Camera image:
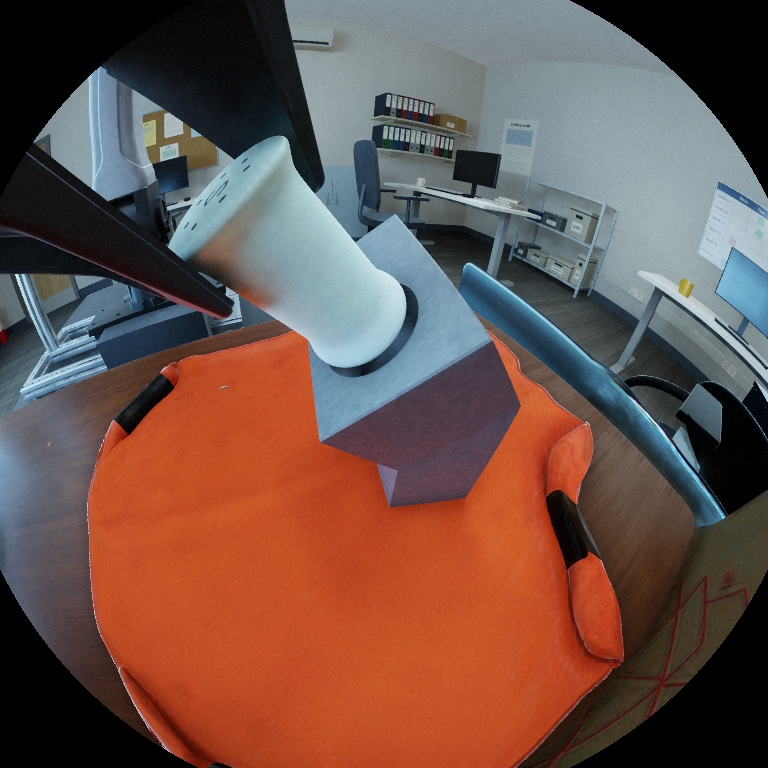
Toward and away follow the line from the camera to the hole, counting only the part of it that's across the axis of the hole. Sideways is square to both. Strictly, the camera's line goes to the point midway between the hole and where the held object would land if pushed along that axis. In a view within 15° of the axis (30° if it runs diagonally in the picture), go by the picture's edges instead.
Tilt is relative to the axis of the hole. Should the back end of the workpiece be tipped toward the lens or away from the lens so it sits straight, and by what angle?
Away from the lens, 12.3°

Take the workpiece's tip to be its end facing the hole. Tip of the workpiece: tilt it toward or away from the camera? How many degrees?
Toward, 12.3°
